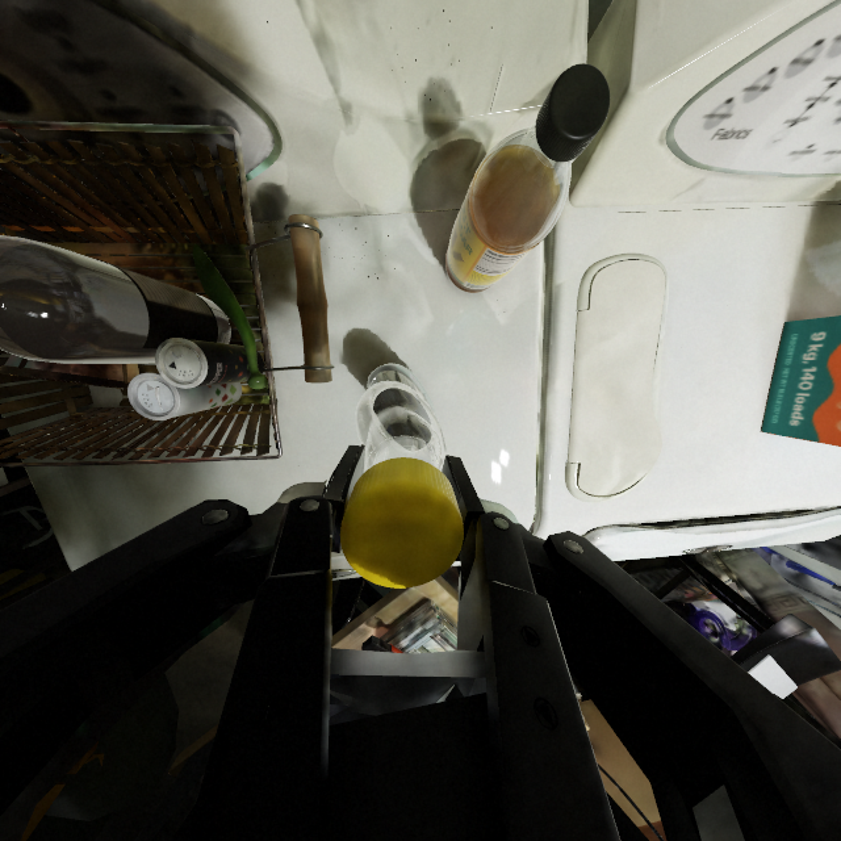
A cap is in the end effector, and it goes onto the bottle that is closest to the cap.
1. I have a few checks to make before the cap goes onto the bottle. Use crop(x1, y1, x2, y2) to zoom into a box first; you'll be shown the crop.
crop(330, 420, 510, 600)
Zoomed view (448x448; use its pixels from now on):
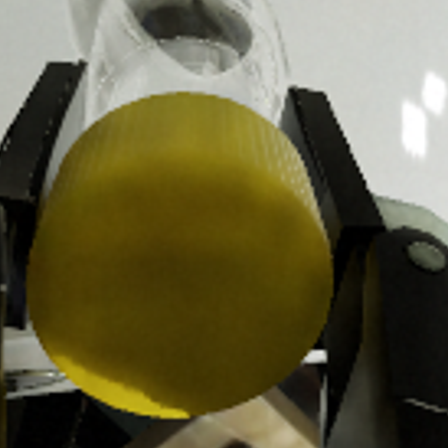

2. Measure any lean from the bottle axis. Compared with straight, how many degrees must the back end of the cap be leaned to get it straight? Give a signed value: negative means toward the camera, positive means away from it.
-4°

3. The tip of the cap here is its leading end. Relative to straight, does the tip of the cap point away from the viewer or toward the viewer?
toward

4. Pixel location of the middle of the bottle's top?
(181, 176)

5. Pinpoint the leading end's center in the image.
(182, 211)

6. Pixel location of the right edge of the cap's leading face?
(311, 210)

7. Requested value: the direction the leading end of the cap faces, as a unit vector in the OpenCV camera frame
[-0.06, -0.26, 0.96]

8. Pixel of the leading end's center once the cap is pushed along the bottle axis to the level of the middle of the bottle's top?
(183, 172)

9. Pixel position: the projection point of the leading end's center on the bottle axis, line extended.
(181, 216)

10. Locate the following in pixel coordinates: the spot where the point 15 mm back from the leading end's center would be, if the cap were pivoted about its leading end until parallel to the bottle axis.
(181, 282)

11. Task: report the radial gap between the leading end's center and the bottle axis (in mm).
1 mm
